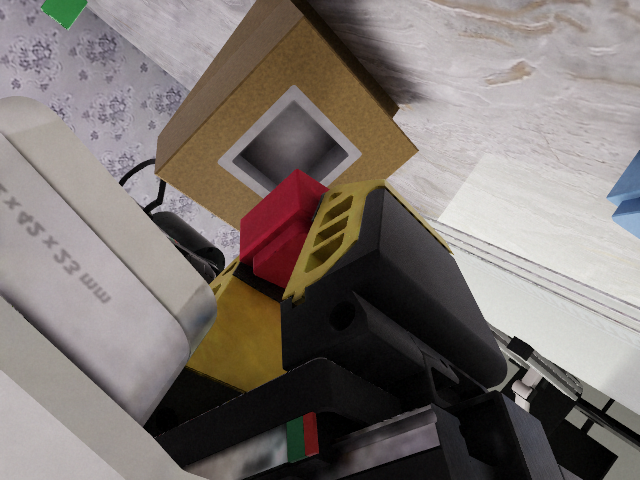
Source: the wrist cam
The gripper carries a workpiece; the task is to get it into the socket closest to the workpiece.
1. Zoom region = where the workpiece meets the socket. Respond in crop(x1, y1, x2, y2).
crop(170, 40, 410, 280)
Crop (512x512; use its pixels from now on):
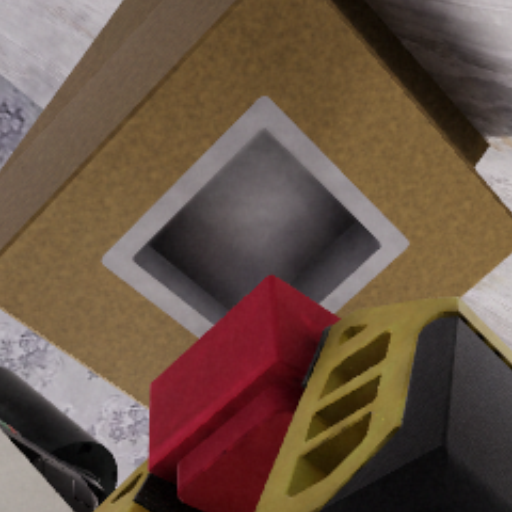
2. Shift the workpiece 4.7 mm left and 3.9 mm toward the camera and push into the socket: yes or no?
No. That move goes the wrong way. Tilt the workpiece's rear end 10.3 degrees right and 8.5 degrees toward the camera, pivoting on its leading end. Twist it 6.6 degrees clockwise, as seen from its rear end. Shift the workpiece 4.7 mm right and 3.9 mm toward the camera. Then push it straight in.
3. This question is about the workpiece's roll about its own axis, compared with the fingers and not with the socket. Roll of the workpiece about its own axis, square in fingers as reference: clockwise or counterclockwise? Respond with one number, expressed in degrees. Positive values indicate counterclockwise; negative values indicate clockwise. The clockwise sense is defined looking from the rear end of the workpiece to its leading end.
6.4
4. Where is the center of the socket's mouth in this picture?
(260, 252)
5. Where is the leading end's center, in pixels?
(278, 373)
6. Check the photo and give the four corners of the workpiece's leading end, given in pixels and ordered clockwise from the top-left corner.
(147, 385), (270, 272), (408, 362), (285, 457)
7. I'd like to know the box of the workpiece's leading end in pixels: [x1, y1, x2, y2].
[147, 272, 408, 457]
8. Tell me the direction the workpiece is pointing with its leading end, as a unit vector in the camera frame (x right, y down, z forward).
[-0.10, -0.75, 0.66]
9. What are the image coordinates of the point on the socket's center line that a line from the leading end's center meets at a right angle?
(298, 346)
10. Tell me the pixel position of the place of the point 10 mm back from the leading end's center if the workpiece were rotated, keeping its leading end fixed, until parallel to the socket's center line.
(291, 407)
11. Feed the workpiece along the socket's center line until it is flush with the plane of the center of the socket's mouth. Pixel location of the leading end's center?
(244, 277)
